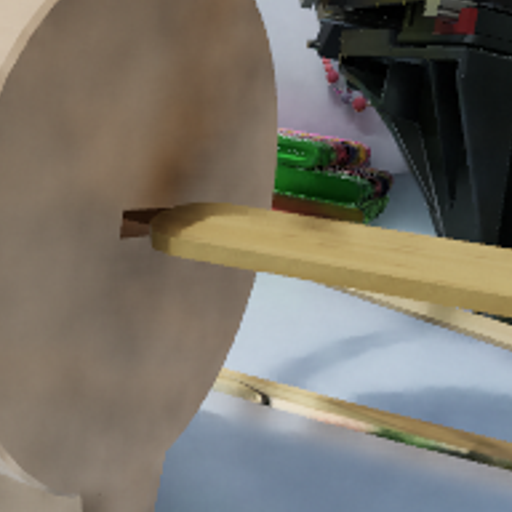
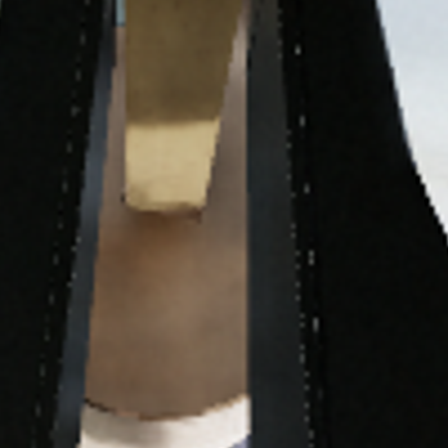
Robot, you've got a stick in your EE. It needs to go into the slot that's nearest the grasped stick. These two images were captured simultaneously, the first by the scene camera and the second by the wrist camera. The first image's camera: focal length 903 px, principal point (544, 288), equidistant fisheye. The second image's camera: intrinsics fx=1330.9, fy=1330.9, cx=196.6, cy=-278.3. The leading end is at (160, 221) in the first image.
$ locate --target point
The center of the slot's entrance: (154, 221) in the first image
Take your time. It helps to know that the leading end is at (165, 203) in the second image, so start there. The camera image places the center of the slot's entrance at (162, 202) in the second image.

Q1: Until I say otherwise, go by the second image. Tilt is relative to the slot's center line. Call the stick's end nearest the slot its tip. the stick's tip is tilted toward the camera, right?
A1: no
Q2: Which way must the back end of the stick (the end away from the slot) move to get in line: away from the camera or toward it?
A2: Away from the camera
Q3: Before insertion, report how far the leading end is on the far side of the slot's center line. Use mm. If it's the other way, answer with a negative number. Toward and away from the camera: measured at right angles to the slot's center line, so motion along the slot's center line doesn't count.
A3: -0.3
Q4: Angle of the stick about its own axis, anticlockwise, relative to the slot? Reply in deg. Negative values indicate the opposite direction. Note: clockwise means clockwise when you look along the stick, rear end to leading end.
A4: 15
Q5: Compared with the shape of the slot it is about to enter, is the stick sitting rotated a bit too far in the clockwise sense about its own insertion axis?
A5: No
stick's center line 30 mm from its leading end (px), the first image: (452, 271)
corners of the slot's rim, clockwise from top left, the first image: (123, 210), (185, 206), (181, 232), (119, 239)
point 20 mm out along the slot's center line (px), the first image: (336, 263)
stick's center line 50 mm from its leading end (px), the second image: (173, 102)
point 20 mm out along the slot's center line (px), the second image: (167, 161)
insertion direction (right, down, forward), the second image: [-0.05, 0.57, 0.82]
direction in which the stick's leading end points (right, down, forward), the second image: [-0.04, 0.53, 0.84]
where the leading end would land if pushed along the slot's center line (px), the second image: (165, 205)
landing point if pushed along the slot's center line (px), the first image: (152, 219)
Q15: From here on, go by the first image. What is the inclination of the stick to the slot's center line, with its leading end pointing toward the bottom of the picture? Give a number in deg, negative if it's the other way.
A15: 3
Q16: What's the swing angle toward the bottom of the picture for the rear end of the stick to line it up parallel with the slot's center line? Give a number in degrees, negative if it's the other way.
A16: 3
